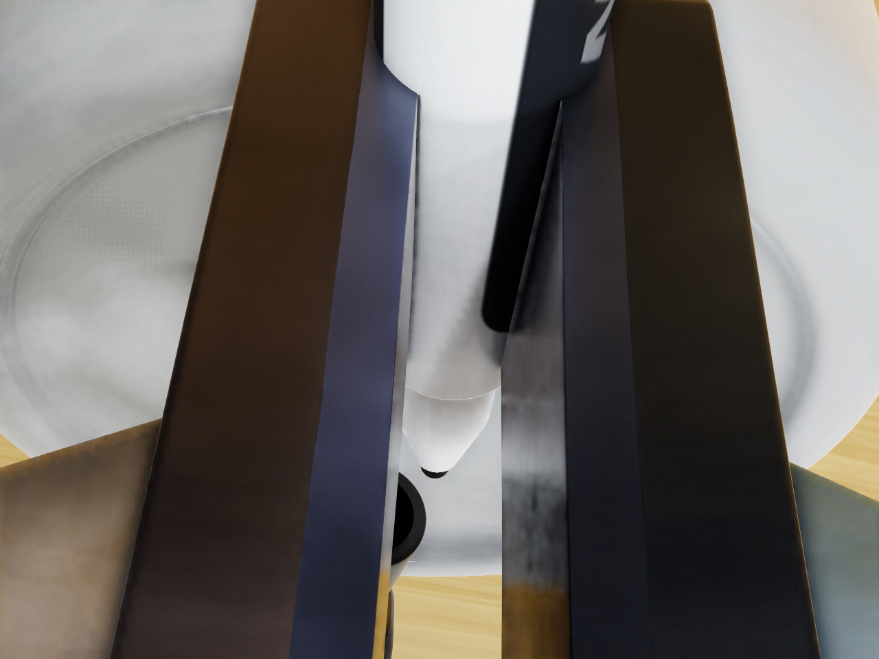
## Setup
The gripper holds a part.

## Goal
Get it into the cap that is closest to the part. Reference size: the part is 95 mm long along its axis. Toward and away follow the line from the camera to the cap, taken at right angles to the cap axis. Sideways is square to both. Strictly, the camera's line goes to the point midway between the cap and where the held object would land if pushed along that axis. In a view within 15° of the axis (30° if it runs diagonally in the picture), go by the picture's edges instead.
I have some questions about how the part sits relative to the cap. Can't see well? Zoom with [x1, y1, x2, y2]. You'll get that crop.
[230, 189, 700, 659]
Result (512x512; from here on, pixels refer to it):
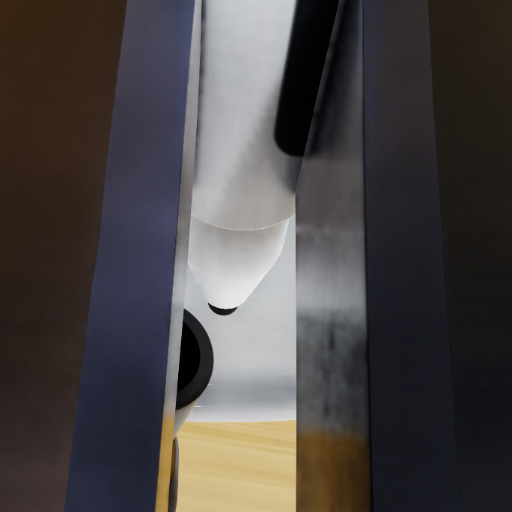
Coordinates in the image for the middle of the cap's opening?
(154, 351)
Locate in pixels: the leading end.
(222, 310)
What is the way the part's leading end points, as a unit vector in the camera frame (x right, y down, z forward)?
[-0.06, 0.54, 0.84]
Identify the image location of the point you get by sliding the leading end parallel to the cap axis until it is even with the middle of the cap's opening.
(202, 343)
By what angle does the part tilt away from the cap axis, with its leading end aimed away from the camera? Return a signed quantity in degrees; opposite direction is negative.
8.5
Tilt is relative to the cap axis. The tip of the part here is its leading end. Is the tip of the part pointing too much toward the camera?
No
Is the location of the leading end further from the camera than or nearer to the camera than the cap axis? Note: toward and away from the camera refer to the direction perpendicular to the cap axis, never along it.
Further
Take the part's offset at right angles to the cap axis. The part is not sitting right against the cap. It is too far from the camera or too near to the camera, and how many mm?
Too far from the camera, by 2.7 mm.
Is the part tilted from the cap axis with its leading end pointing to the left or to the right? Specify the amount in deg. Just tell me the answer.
Right, 9.9°
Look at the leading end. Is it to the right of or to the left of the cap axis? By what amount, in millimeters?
Right, 3.0 mm
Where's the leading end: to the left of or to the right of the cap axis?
Right
